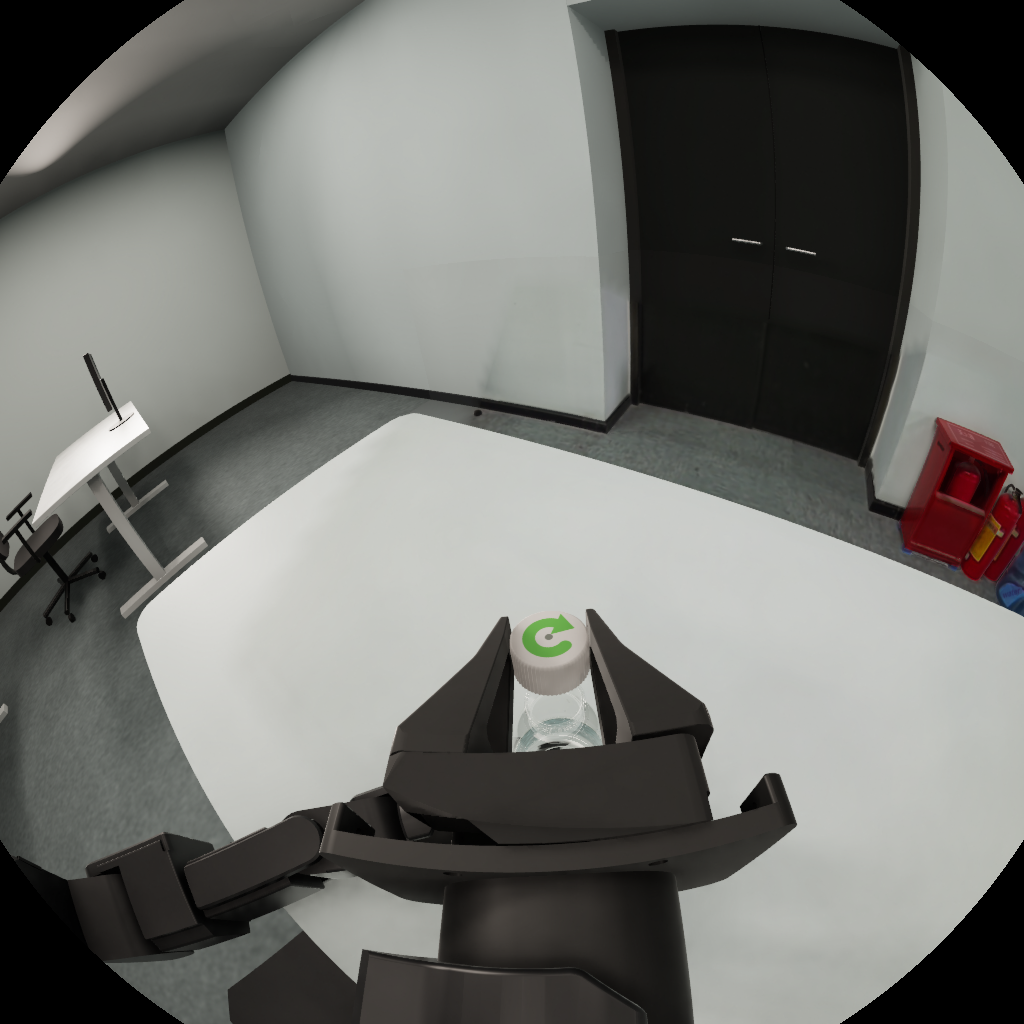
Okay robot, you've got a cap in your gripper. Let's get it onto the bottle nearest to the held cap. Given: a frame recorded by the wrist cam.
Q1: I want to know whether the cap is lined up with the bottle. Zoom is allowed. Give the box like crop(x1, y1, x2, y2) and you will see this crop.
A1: crop(490, 620, 650, 780)
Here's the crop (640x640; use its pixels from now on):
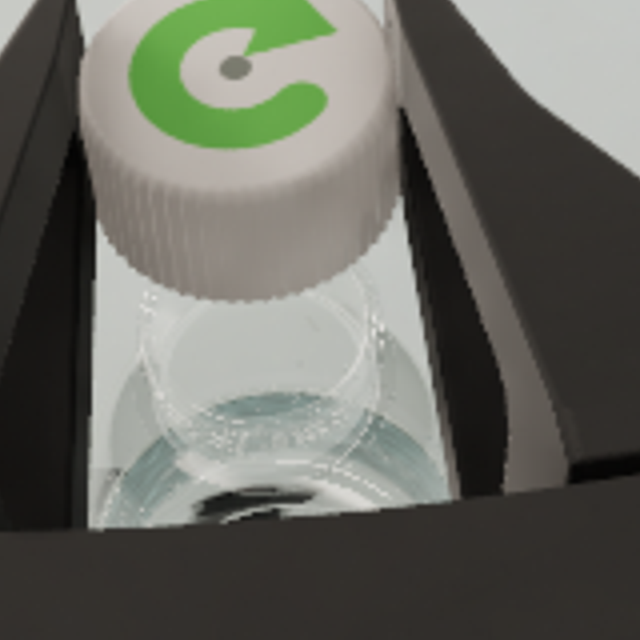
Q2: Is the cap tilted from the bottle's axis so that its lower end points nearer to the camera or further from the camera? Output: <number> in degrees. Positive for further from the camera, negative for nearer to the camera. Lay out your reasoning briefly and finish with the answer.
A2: If it were straight, the cap would be seen about 29° from end-on
It's seen about 39° from end-on
Its rear end leans 39 - 29 = 10° further from the camera, so its lower end points nearer to the camera
Final answer: -10
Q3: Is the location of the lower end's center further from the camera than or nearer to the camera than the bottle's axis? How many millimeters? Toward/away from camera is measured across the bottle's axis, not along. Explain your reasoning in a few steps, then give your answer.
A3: Lower end at [246, 177], bottle at [258, 320]
Gap along the axis ≈ 30.5 mm
Pushed straight on, it lands at [258, 299]
Its miss has a component of 20.2 px further from the camera
Scale that way ≈ 7.63 px/mm
Offset = 20.2 / 7.63 = 2.6 mm
Final answer: Further, 2.6 mm
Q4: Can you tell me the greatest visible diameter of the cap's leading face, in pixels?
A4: 311 px
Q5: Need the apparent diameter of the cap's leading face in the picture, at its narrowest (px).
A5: 237 px
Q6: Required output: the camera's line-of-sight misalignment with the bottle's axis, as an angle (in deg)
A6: 24°
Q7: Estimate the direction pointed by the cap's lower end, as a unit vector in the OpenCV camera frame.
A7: [0.12, 0.86, 0.50]
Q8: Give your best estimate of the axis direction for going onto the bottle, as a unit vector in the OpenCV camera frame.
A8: [0.12, 0.76, 0.64]
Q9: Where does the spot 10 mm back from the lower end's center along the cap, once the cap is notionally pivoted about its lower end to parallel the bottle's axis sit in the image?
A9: [241, 129]
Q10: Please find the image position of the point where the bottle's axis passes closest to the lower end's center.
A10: [246, 200]
